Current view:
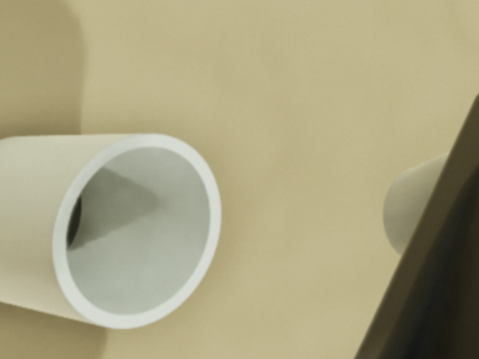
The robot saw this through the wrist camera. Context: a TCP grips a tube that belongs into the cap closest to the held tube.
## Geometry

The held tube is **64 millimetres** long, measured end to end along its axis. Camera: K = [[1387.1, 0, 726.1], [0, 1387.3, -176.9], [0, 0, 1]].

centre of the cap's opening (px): x=141, y=229
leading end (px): x=411, y=214
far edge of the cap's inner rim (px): x=208, y=235
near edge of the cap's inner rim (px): x=69, y=223
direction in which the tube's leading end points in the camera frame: [-0.83, 0.23, 0.50]
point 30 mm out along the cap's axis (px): x=413, y=259
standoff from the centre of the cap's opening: 0.022 m
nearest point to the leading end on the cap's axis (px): x=334, y=250
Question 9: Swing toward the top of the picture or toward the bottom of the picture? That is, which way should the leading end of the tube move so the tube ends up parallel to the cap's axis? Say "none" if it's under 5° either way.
up
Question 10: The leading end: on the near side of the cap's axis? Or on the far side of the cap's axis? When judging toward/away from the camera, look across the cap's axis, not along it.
far side
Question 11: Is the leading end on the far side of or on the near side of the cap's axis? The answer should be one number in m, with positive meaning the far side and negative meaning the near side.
0.007
